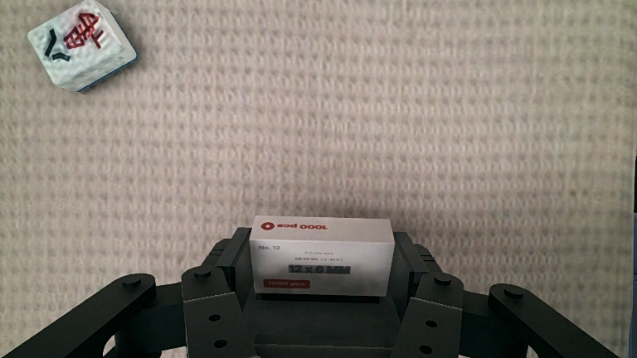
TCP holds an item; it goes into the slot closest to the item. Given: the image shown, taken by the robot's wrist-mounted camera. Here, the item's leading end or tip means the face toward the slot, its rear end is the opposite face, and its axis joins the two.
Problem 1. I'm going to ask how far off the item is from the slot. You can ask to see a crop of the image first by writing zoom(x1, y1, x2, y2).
zoom(170, 88, 440, 358)
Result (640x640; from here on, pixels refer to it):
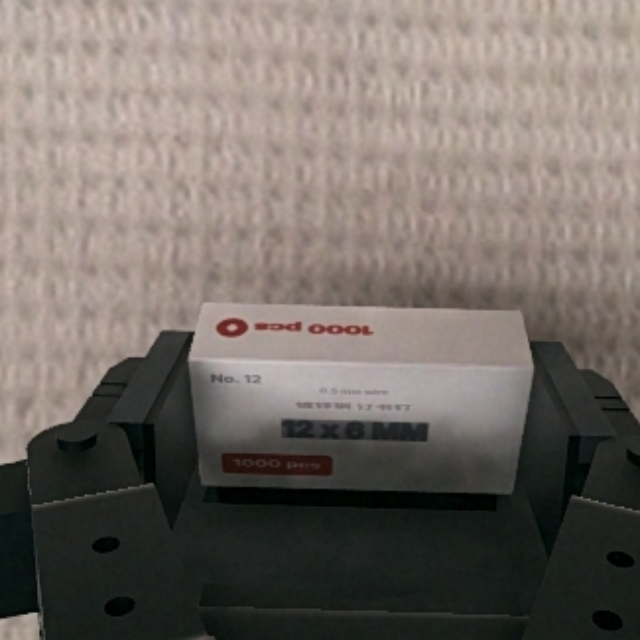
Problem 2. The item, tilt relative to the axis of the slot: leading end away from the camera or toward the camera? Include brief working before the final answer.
If it were straight, the item would be seen about 58° from end-on
It's seen about 42° from end-on
Its rear end leans 58 - 42 = 16° toward the camera, so its leading end points away from the camera
So: away
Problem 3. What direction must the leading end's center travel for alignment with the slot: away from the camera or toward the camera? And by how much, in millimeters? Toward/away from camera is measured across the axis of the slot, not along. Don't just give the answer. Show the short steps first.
Leading end at [357, 458], slot at [357, 481]
Gap along the axis ≈ 7.2 mm
Pushed straight in, it lands at [356, 492]
Its miss has a component of 10.8 px toward the camera
Scale that way ≈ 3.07 px/mm
Offset = 10.8 / 3.07 = 3.5 mm
So: away, 3.5 mm
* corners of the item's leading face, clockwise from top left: [213, 424], [502, 432], [513, 495], [200, 487]
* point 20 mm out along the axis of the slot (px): [360, 387]
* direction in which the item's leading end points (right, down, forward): [-0.02, 0.85, 0.53]
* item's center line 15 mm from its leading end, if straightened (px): [359, 385]
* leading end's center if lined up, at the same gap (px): [358, 448]
